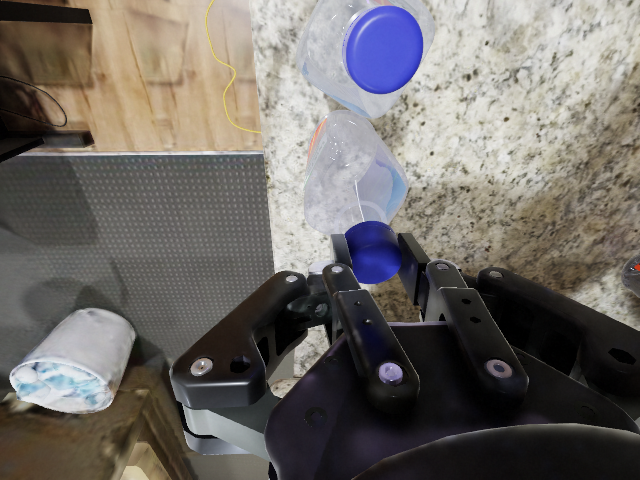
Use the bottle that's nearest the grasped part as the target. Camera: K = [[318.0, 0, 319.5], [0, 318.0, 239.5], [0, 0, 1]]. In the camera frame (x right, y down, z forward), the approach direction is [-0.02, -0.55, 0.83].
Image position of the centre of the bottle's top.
(363, 238)

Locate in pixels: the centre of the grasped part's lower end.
(368, 243)

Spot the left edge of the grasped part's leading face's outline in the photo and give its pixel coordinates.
(340, 249)

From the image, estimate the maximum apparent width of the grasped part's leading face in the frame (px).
57 px

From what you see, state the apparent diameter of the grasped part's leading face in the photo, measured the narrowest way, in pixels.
43 px

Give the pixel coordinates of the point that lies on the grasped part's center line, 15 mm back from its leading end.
(372, 262)

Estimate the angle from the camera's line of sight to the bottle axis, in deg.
35°

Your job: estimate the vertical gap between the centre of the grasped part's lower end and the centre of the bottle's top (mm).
6 mm

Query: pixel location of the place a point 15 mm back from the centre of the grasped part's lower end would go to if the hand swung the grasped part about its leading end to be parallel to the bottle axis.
(372, 259)

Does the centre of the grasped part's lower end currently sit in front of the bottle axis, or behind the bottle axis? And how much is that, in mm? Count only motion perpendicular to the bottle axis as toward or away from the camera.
0 mm

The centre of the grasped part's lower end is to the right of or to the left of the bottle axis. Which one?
Right

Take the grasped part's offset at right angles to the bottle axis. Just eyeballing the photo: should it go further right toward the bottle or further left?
It should go further left.

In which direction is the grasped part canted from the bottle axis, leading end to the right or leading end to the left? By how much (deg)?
Right, 1°

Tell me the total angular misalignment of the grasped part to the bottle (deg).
5°
